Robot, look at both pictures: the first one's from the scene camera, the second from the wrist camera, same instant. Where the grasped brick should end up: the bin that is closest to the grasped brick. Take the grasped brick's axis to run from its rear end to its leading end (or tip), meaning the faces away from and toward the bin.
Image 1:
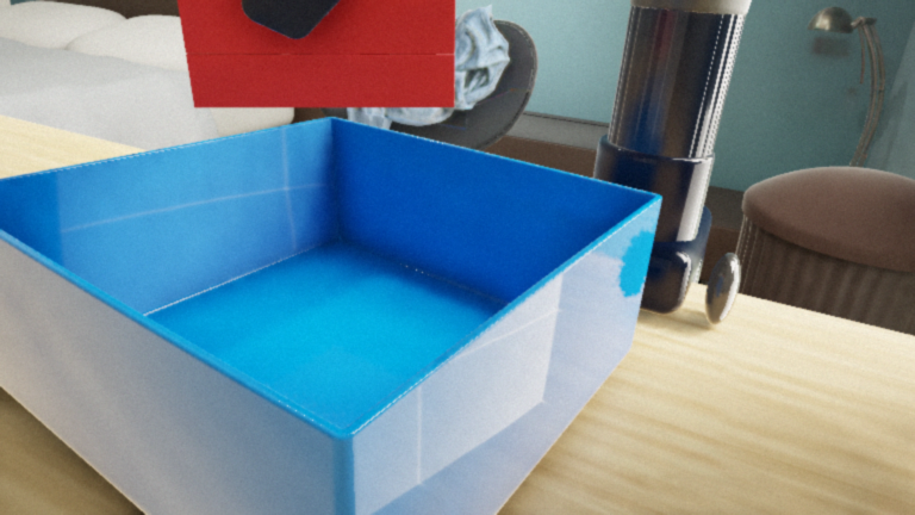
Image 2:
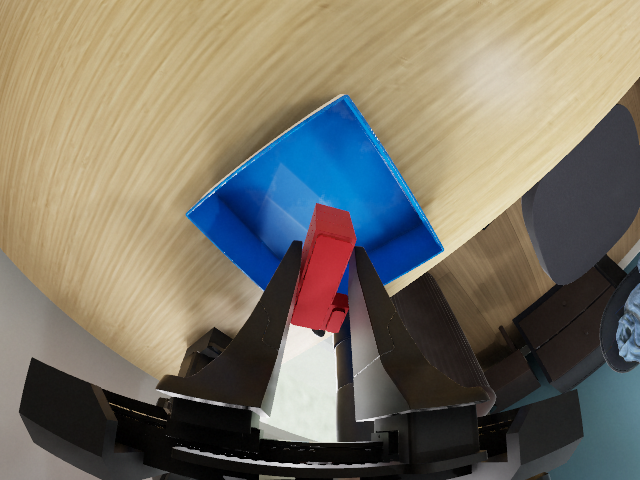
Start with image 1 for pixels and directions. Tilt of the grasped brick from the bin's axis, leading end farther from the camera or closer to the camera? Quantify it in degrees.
0°
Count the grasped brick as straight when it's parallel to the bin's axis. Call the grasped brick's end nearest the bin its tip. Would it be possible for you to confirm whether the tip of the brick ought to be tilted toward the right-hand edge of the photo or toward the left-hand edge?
It ought to be tilted toward the left-hand edge.
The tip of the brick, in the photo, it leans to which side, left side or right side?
right
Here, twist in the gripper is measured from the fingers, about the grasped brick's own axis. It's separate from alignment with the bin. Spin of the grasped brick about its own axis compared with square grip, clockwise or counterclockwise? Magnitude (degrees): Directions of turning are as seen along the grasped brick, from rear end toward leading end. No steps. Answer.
Clockwise, 9°
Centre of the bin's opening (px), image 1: [333, 194]
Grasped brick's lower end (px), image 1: [330, 99]
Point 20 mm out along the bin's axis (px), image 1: [332, 97]
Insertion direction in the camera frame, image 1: [-0.07, 0.91, 0.40]
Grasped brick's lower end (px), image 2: [318, 251]
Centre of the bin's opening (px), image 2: [319, 232]
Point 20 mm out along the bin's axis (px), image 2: [319, 252]
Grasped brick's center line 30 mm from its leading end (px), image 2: [318, 287]
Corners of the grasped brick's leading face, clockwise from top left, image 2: [316, 202], [349, 211], [320, 292], [291, 285]
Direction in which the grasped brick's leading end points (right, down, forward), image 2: [-0.01, -0.45, 0.89]
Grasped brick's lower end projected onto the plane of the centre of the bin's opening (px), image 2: [318, 232]
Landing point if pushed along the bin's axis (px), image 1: [332, 194]
